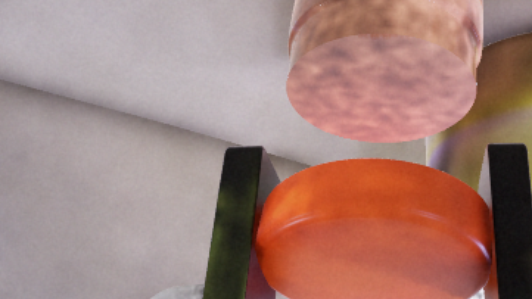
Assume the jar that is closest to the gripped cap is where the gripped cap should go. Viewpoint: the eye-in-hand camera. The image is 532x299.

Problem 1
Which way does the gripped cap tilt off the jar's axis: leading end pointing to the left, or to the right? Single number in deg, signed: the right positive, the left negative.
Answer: 0.4
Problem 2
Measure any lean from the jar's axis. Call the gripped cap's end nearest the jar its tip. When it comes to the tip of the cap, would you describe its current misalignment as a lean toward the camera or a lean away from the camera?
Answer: Away
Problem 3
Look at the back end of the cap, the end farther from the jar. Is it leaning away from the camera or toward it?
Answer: Toward it
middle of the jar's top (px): (380, 95)
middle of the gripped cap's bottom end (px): (375, 226)
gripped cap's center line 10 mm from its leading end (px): (373, 273)
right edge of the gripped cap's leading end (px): (491, 232)
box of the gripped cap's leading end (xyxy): [262, 156, 491, 277]
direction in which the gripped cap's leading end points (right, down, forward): [0.06, -0.82, 0.58]
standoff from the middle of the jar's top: 0.029 m
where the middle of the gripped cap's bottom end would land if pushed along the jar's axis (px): (381, 96)
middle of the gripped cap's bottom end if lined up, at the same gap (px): (374, 225)
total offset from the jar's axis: 0.000 m
